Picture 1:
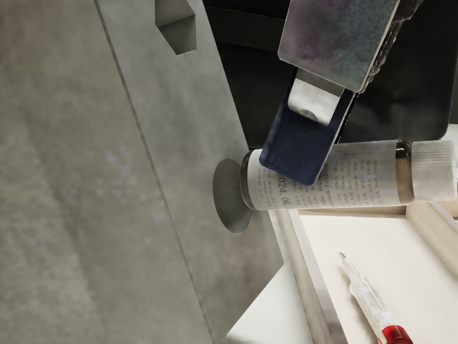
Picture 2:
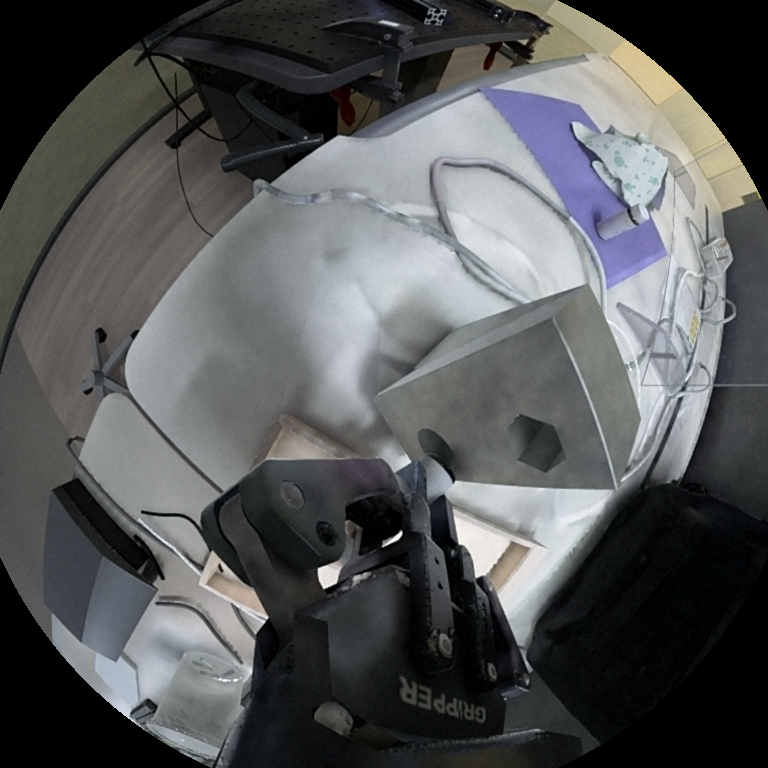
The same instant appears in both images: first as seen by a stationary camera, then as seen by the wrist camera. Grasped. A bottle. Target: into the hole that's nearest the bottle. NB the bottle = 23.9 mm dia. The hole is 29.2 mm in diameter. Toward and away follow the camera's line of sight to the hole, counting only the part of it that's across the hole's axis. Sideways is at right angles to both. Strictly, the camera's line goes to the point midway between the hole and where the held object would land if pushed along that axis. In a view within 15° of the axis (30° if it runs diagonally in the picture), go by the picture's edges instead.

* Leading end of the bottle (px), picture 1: (249, 180)
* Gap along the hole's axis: 3.3 mm
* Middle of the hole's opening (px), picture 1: (233, 195)
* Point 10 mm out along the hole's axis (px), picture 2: (423, 459)
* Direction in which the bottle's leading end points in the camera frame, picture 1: [-0.92, 0.05, 0.39]
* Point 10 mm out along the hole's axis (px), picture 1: (256, 191)
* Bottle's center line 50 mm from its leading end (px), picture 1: (377, 173)
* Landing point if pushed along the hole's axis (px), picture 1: (242, 181)

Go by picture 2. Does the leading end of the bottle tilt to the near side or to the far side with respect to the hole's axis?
Near side

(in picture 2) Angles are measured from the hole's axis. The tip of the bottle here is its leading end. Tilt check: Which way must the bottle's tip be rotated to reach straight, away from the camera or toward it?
The tip must be rotated 10° away from the camera.
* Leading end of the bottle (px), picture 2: (442, 466)
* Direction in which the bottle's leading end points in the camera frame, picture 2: [0.76, -0.57, 0.31]
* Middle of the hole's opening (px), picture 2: (435, 449)

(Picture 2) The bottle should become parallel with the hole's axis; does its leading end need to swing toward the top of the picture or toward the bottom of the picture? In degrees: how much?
Down, 1°
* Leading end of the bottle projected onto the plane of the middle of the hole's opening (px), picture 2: (446, 463)
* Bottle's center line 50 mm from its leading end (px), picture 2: (375, 525)
